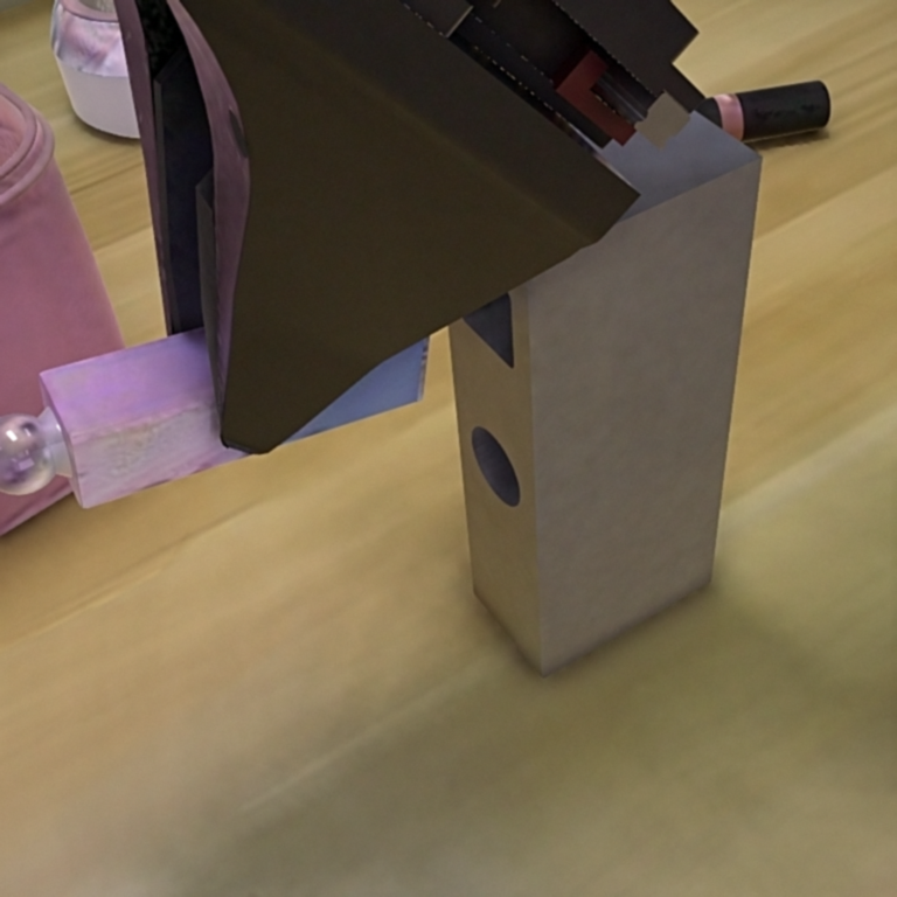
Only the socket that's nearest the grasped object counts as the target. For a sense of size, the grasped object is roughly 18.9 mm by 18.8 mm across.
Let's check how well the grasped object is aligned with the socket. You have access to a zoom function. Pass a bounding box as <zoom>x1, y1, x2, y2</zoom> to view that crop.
<zoom>0, 190, 510, 700</zoom>
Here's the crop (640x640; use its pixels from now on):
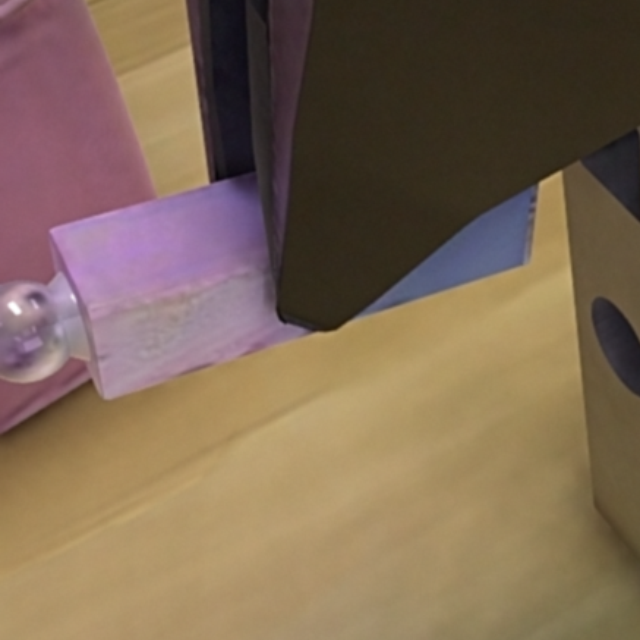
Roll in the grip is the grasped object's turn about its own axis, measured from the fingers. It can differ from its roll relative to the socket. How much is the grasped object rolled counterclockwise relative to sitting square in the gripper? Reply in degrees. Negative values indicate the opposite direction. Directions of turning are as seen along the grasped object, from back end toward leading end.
0
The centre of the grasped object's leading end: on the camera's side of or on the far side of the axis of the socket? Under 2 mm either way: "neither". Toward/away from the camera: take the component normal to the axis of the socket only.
far side
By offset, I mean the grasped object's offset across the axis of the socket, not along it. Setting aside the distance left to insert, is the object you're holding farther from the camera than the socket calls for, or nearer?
Farther
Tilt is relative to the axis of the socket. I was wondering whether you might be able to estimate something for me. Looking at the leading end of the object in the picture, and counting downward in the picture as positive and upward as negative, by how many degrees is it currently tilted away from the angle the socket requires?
+7°
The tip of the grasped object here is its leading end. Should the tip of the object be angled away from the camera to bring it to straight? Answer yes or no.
no
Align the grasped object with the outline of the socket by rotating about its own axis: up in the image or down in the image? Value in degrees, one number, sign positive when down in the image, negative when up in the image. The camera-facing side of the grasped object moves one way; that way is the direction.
-5
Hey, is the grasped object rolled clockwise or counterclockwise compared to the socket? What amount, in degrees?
clockwise, 5 degrees
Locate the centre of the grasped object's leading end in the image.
[508, 185]
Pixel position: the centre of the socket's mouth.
[607, 146]
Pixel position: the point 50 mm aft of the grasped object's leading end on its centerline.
[201, 277]
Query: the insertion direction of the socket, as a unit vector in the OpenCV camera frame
[0.85, -0.42, 0.32]
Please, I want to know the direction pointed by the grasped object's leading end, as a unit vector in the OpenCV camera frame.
[0.87, -0.30, 0.39]
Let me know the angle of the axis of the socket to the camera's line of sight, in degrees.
67 degrees
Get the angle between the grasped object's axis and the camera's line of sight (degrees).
68 degrees
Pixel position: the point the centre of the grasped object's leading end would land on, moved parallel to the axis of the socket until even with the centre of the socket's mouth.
[584, 150]
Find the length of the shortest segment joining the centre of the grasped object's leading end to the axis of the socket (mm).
9.7 mm
